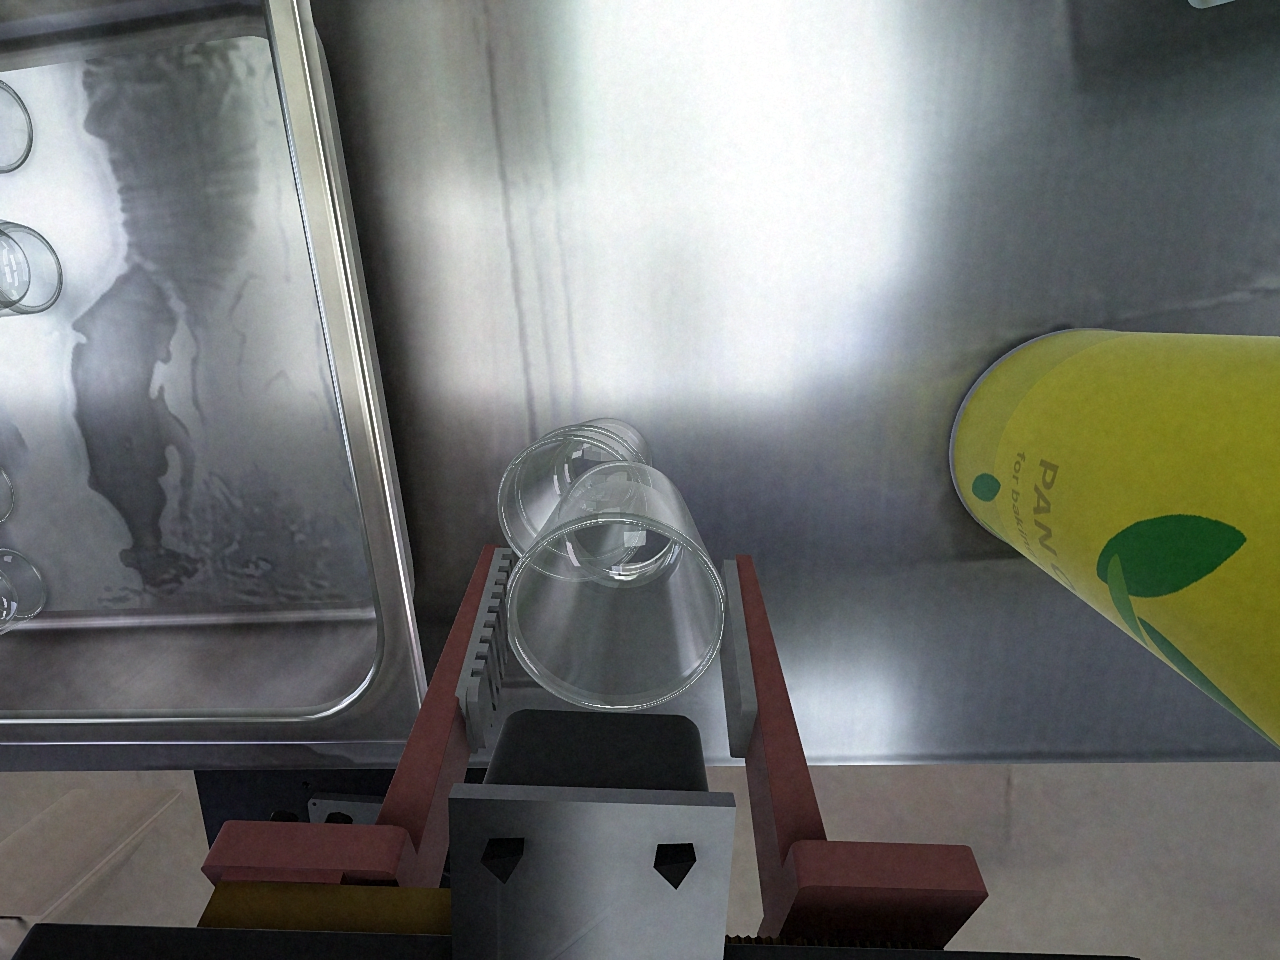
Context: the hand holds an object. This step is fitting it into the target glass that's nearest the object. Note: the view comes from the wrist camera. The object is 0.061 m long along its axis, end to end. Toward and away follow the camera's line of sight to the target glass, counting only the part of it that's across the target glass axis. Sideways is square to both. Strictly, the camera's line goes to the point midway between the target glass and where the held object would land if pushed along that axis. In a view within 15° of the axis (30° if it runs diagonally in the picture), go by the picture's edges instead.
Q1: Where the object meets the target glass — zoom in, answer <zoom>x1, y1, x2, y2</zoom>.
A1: <zoom>480, 280, 880, 680</zoom>
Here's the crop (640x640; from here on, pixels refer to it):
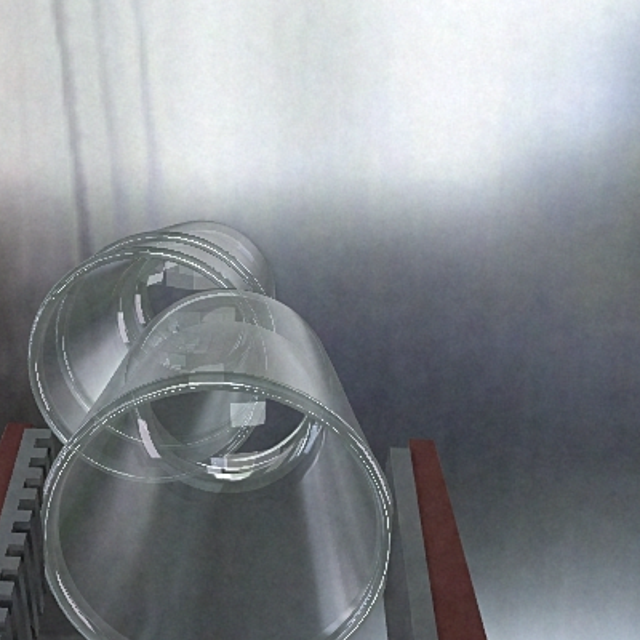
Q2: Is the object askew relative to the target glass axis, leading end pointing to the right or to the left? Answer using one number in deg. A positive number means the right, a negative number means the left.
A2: -8
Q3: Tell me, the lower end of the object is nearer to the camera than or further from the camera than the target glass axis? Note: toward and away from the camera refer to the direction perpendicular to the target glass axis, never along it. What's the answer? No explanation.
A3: Nearer
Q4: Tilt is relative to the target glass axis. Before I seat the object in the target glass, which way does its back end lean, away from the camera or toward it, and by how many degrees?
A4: Away from the camera, by 2 degrees.
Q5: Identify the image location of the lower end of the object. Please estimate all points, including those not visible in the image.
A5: (229, 382)
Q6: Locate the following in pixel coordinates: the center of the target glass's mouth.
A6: (146, 369)
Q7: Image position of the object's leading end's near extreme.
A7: (280, 299)
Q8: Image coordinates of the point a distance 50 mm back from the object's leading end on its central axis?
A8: (218, 510)
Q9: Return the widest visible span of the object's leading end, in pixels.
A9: 201 px
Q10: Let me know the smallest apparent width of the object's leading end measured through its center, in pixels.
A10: 184 px
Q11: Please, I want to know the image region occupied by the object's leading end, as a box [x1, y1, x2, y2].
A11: [128, 286, 330, 471]
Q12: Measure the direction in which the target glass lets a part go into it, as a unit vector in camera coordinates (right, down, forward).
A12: [0.11, -0.24, 0.97]
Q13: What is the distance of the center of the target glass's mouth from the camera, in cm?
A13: 22.2 cm
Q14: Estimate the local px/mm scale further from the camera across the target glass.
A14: 4.5
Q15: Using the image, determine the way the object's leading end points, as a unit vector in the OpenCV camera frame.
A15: [0.01, -0.34, 0.94]
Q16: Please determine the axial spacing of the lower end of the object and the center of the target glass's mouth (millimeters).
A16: 11.2 mm
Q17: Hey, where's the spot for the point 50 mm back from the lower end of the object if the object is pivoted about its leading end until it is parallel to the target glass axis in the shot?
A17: (186, 479)
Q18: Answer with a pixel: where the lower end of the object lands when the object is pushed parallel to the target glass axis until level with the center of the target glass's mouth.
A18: (236, 366)
